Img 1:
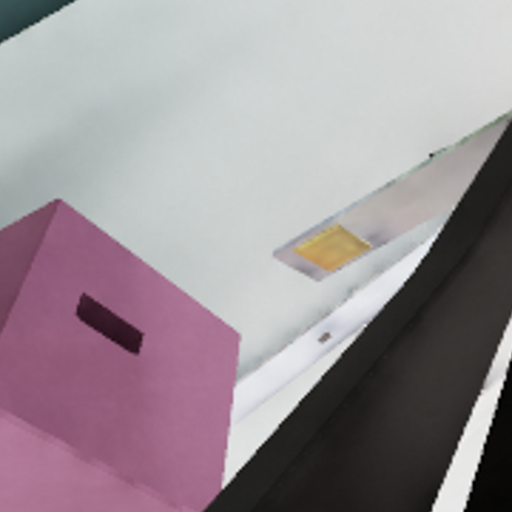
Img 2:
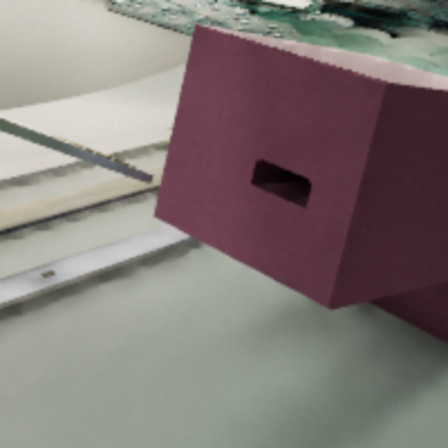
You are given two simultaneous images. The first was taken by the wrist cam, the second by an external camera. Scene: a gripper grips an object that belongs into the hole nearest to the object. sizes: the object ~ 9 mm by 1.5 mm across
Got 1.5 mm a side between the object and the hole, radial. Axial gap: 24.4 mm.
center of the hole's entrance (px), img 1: [110, 325]
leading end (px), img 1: [296, 266]
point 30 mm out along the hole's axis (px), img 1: [296, 218]
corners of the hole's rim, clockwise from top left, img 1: [82, 291], [144, 333], [137, 357], [73, 316]
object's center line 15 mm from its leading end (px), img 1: [365, 226]
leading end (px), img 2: [127, 169]
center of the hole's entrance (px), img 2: [280, 182]
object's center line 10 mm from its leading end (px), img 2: [84, 153]
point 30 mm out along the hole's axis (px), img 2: [132, 187]
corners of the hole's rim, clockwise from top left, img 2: [256, 157], [313, 180], [306, 208], [250, 184]
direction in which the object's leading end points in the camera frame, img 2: [0.33, 0.23, 0.92]
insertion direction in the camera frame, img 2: [0.60, 0.01, 0.80]
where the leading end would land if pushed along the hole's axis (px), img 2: [244, 167]
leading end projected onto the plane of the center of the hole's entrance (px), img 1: [151, 351]
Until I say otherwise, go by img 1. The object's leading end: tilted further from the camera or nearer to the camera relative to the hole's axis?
further
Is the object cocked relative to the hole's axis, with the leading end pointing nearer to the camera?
no
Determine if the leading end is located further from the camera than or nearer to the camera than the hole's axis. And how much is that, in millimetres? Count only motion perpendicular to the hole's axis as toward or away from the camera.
4.8 mm further
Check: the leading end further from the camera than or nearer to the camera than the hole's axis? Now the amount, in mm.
4.8 mm further
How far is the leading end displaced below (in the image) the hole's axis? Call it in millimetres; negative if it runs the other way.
6.4
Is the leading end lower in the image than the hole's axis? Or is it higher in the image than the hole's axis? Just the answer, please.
lower
